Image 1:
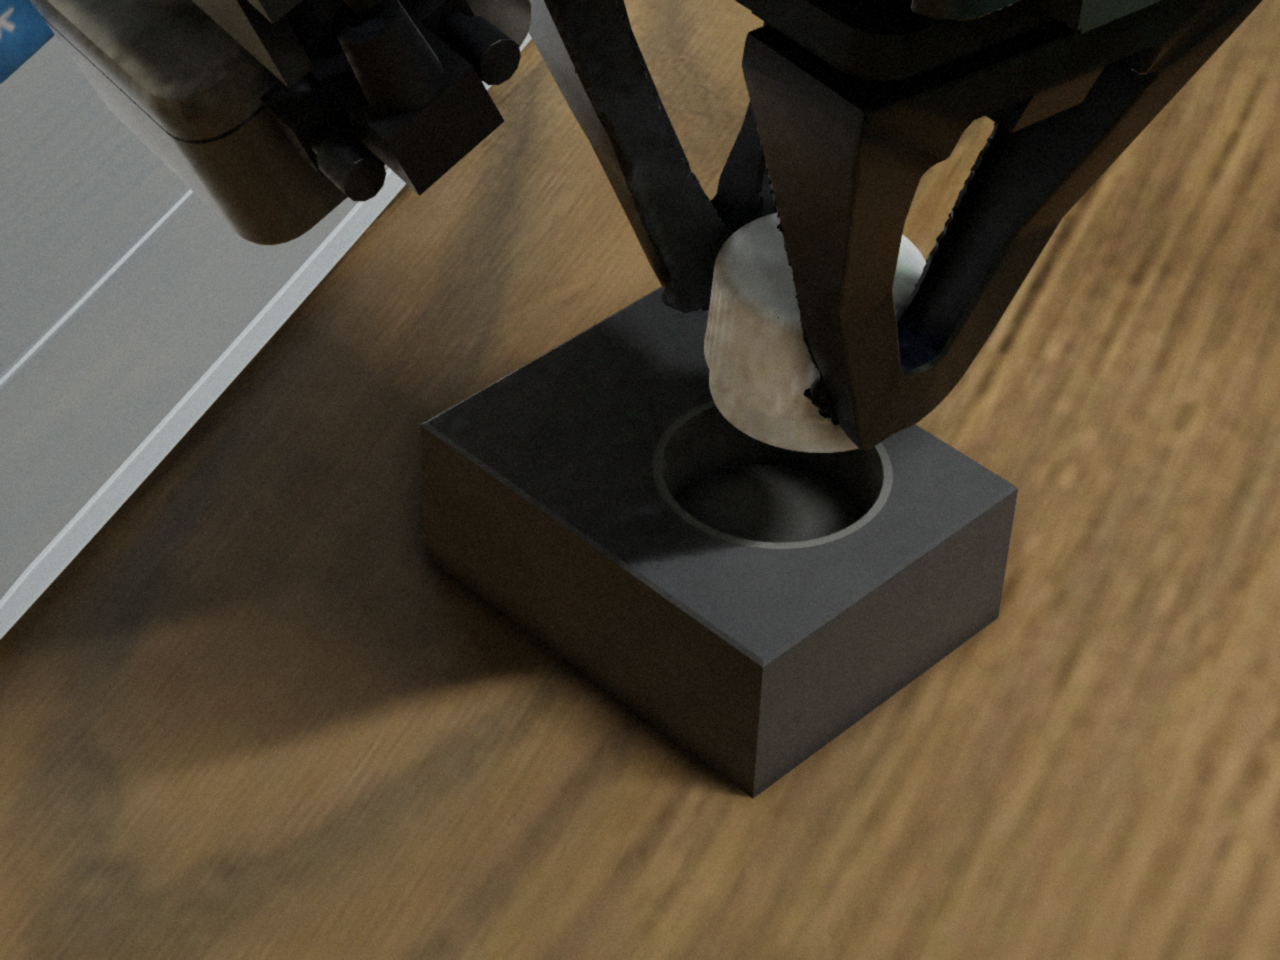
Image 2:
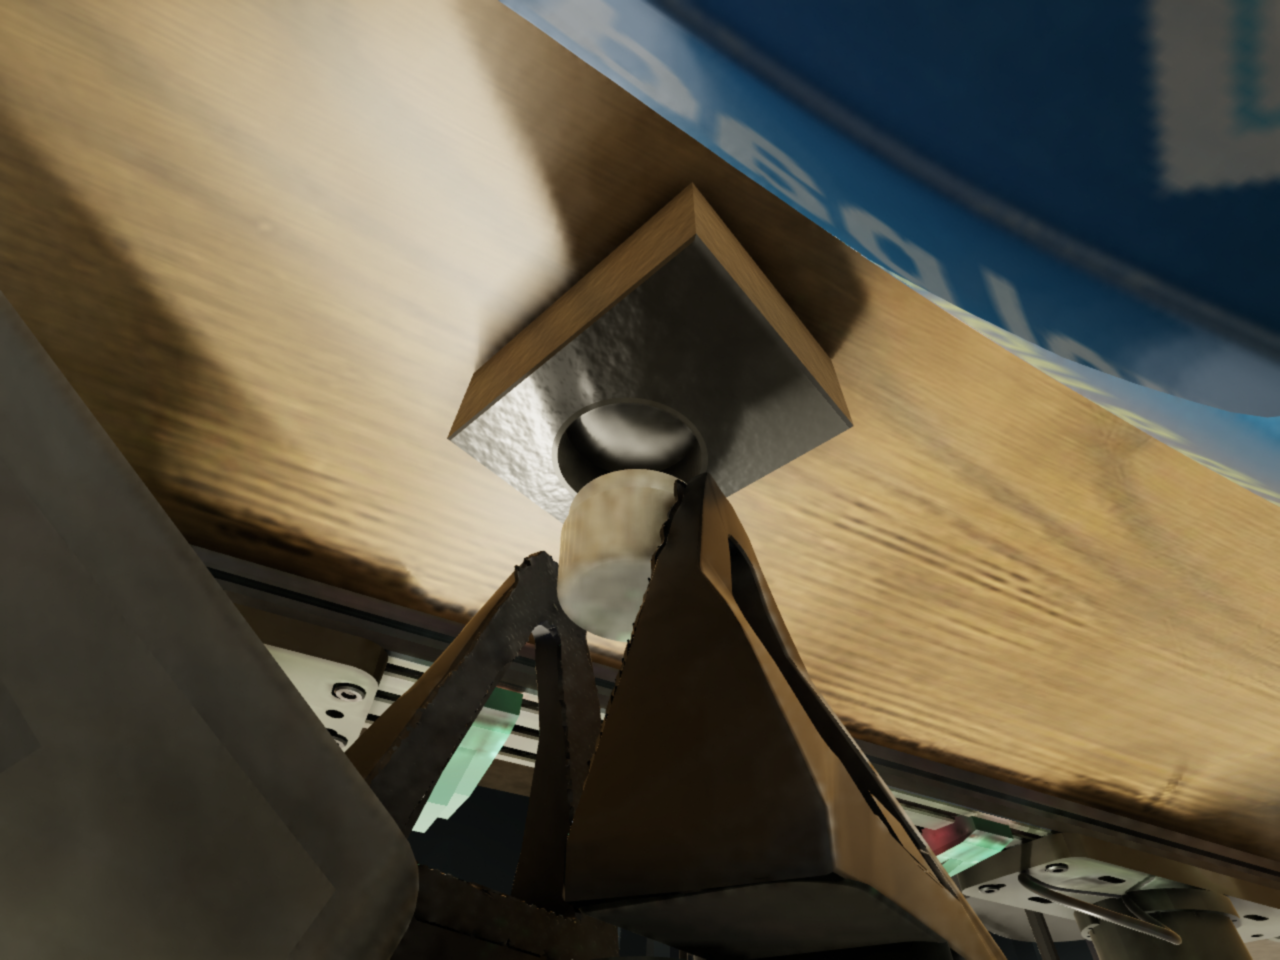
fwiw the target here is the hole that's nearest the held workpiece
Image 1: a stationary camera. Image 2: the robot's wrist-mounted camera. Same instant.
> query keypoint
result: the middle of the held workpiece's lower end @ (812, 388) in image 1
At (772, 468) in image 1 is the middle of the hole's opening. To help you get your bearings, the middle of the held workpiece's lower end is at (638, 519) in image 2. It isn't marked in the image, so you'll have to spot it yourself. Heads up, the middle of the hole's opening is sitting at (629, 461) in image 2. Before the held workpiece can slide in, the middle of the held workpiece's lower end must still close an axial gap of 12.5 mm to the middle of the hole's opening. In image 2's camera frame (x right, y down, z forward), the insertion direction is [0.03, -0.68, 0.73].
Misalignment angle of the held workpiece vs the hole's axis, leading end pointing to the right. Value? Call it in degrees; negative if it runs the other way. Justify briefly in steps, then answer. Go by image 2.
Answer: Leading end at (638, 519)
20 mm back along its center line: (635, 597)
If it were straight, that would be at (634, 597)
The difference has a component of 1.1 px to the right
At about 5.37 px/mm, that's 1.1 / 5.37 = 0.2 mm
Its rear end leans asin(0.2 / 20) = 1° that way, so its leading end points to the left
=> -1
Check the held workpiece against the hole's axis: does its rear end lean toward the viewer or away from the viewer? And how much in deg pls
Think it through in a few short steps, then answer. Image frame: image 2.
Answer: If it were straight, the held workpiece would be seen about 46° from end-on
It's seen about 46° from end-on
Its rear end leans 46 - 46 = 0°
=> 0°
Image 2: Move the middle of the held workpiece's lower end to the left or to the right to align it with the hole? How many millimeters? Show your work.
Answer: Leading end at (638, 519), hole at (629, 461)
Gap along the axis ≈ 12.5 mm
Pushed straight in, it lands at (640, 478)
Its miss has a component of 11.8 px to the right
Scale that way ≈ 4.53 px/mm
Offset = 11.8 / 4.53 = 2.6 mm
=> left, 2.6 mm
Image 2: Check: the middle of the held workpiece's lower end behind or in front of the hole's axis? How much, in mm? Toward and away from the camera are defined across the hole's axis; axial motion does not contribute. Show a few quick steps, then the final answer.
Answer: Image 2: leading end at (638, 519), hole at (629, 461)
Image 1: leading end at (812, 388), hole at (772, 468)
Let g be the gap along the axis, d the offset away from image 2's camera, and s the offset to the right in image 2
s ≈ 2.6 mm
In image 2 it looks 11.9 mm out along the axis: 0.66 g + 0.75 d - 0.01 s = 11.9
In image 1 it looks 4.7 mm across the axis (right is positive): 1.0 d - 0.09 s = 4.7
Solving: g = 12.5 mm, d = 4.9 mm
=> behind, 4.9 mm
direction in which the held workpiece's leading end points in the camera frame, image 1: [-0.03, 0.76, 0.64]
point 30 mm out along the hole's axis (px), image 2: (621, 569)
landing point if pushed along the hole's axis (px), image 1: (806, 456)
